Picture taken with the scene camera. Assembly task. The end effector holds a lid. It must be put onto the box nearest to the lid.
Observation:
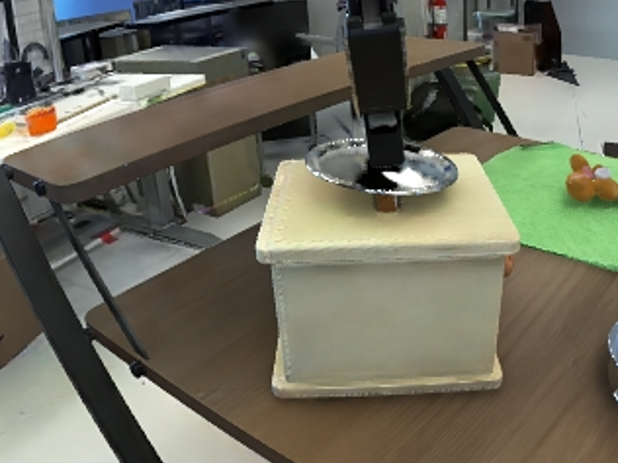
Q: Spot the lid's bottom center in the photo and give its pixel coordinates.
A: (381, 167)

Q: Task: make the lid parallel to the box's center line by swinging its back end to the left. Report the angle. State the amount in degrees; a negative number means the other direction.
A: +6

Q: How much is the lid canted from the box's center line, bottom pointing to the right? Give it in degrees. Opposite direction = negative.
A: -6

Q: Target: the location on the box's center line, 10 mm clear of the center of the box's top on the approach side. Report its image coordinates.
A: (382, 178)

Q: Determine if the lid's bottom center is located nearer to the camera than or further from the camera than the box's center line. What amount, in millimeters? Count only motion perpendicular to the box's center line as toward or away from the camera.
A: Unclear from this view: somewhere between 6 mm nearer and 8 mm further. I'd look again from closer, or from another side.

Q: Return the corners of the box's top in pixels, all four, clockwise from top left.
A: (279, 159), (474, 152), (523, 239), (253, 250)

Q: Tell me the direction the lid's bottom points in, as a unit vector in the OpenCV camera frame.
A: [-0.06, 0.89, 0.46]

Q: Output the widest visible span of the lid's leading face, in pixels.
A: 133

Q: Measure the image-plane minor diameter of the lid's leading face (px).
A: 46

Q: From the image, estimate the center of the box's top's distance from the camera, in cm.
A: 40.6 cm

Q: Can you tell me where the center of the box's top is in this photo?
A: (382, 192)
